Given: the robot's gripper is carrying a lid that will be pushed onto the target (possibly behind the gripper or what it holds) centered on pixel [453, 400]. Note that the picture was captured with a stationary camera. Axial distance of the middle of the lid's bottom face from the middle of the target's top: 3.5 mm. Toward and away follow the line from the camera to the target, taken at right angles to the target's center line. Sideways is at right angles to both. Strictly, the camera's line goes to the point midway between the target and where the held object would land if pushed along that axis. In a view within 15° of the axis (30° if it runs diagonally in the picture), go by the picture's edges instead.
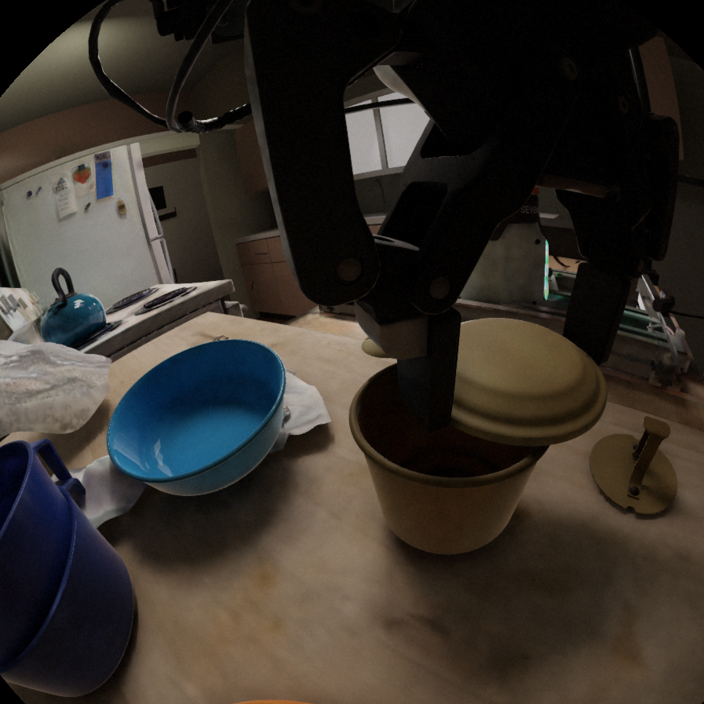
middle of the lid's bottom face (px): [510, 370]
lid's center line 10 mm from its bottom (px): [514, 346]
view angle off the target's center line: 54°
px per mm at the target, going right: 2.9
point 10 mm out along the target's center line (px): [453, 375]
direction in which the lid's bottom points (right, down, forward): [0.11, 0.80, 0.59]
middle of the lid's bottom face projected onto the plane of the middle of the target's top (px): [509, 378]

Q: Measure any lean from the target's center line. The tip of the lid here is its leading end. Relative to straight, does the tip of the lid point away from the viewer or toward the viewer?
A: away

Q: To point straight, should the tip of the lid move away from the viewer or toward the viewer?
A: toward

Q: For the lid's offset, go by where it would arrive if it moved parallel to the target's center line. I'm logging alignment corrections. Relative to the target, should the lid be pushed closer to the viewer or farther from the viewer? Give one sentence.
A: It should be pushed closer to the viewer.

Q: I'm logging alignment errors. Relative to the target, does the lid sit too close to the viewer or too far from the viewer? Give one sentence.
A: It sits too far from the viewer.

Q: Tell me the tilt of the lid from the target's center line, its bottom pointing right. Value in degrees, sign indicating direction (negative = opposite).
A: -2

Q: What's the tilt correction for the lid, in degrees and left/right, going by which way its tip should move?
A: 2° right
